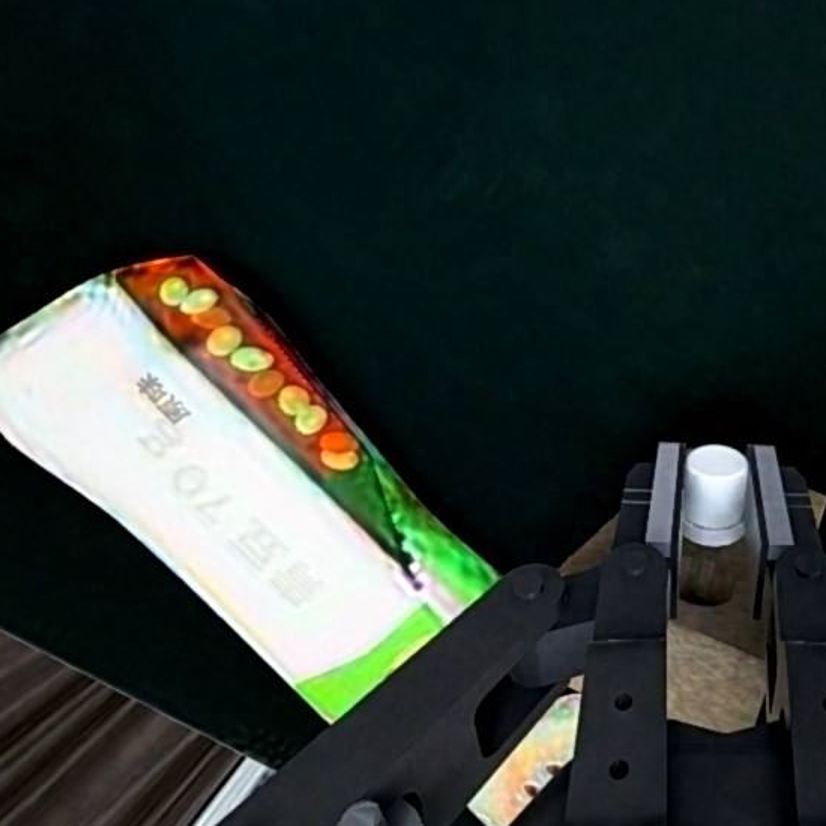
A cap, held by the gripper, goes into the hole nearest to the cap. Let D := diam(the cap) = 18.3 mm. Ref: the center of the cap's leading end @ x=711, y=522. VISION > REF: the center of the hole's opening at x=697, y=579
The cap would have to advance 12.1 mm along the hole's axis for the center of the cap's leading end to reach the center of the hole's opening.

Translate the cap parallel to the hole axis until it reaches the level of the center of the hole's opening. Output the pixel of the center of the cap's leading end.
x=700, y=562
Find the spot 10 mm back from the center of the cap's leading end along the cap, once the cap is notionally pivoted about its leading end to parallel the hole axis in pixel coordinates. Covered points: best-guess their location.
x=721, y=487
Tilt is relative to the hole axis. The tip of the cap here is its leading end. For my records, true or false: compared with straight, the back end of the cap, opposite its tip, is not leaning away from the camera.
True
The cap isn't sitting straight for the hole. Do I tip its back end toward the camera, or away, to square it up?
Away
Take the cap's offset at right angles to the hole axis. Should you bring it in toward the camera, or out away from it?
In toward the camera
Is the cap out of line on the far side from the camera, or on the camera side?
On the far side from the camera, 7.7 mm.
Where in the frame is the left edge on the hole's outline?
x=659, y=568
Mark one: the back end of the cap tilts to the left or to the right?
left
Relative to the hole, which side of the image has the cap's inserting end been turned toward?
Right
